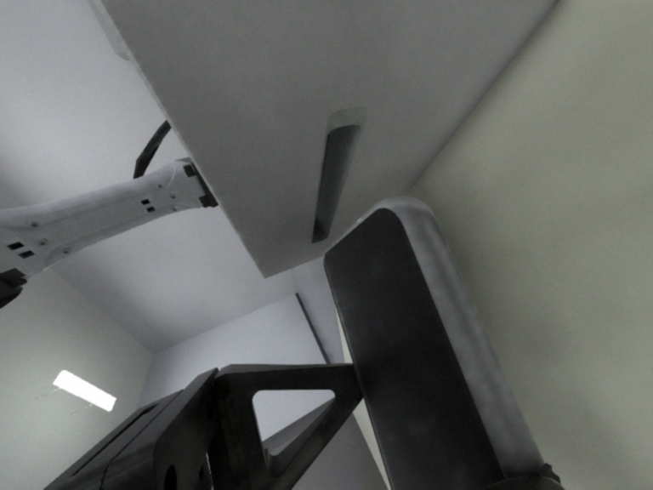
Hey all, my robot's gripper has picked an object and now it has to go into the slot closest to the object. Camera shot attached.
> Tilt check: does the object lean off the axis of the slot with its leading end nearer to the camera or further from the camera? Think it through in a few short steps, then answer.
If it were straight, the object would be seen about 71° from end-on
It's seen about 77° from end-on
Its tail end leans 77 - 71 = 6° further from the camera, so its leading end points nearer to the camera
Answer: nearer
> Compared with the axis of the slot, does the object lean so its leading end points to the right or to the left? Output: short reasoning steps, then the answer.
Leading end at [351, 230]
50 mm back along its center line: [391, 346]
If it were straight, that would be at [414, 343]
The difference has a component of 22.2 px to the left
At about 2.65 px/mm, that's 22.2 / 2.65 = 8.4 mm
Its tail end leans asin(8.4 / 50) = 10° that way, so its leading end points to the right
Answer: right
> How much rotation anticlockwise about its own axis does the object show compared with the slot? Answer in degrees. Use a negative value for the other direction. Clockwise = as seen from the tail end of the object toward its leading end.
-6
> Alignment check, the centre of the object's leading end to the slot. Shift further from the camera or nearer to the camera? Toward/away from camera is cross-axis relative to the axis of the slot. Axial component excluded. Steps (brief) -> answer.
Leading end at [351, 230], slot at [327, 205]
Gap along the axis ≈ 15.0 mm
Pushed straight in, it lands at [336, 204]
Its miss has a component of 3.0 px further from the camera
Scale that way ≈ 1.04 px/mm
Offset = 3.0 / 1.04 = 2.9 mm
Answer: nearer
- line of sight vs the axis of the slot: 61°
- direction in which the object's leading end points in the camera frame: [-0.29, -0.94, 0.20]
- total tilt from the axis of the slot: 12°
